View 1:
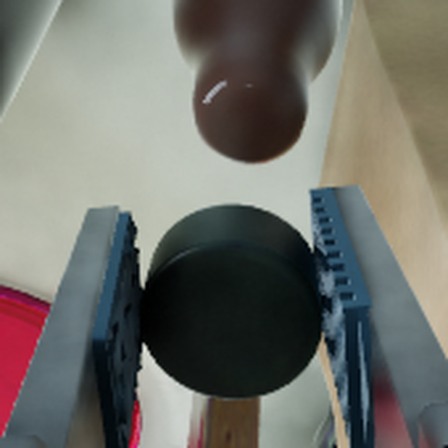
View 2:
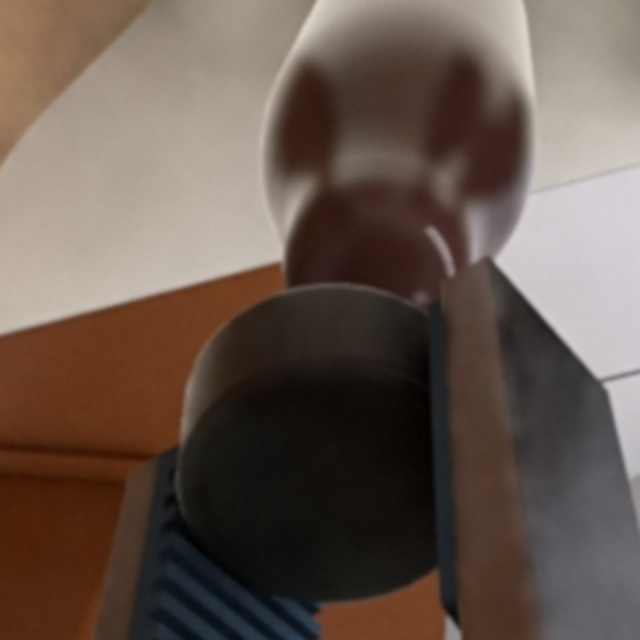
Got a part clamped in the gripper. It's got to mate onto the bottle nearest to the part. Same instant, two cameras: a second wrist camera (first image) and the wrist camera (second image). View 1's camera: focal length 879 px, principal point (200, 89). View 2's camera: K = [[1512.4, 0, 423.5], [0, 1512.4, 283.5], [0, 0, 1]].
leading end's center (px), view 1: (234, 278)
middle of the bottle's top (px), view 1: (249, 125)
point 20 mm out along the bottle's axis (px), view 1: (246, 179)
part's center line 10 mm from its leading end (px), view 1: (231, 309)
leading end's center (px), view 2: (331, 404)
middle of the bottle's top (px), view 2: (372, 288)
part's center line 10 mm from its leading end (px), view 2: (333, 461)
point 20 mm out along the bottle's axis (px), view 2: (360, 348)
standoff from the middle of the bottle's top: 44.9 mm
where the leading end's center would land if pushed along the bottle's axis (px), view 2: (364, 257)
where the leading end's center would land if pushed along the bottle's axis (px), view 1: (243, 141)

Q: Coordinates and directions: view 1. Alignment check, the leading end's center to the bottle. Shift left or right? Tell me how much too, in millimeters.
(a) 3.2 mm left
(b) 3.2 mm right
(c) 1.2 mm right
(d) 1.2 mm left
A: c

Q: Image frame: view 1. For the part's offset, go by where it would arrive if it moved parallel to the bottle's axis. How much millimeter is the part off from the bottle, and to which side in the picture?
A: 1.2 mm to the left

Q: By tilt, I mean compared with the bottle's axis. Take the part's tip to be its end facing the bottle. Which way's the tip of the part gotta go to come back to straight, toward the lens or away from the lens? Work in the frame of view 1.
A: Toward

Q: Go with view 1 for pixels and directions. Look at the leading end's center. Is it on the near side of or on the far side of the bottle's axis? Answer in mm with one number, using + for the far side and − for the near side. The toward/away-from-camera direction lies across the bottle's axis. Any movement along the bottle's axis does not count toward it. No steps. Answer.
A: 4.4

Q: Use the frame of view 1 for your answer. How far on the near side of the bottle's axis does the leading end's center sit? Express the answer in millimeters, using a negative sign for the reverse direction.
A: -4.4

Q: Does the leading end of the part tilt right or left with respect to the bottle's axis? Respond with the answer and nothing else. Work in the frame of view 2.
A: left

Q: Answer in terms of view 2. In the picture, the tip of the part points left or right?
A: left
